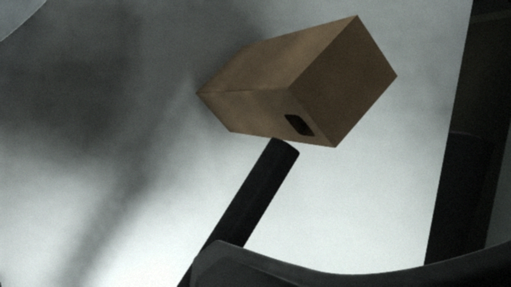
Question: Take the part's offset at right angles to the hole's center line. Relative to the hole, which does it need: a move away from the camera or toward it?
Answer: toward

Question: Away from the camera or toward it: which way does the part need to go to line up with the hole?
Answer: toward

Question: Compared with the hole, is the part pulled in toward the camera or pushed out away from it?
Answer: Pushed out

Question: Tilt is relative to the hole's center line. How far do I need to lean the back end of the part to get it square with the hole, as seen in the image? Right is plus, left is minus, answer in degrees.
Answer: -10°

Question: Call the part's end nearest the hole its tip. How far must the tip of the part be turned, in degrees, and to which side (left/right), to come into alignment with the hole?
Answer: 10 degrees, right

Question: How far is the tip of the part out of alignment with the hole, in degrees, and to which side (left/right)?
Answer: 10 degrees, left

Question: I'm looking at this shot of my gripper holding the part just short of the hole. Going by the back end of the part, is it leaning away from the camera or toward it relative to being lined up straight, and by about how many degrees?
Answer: Away from the camera, 10°

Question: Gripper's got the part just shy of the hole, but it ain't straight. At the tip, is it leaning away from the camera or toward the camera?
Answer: Toward
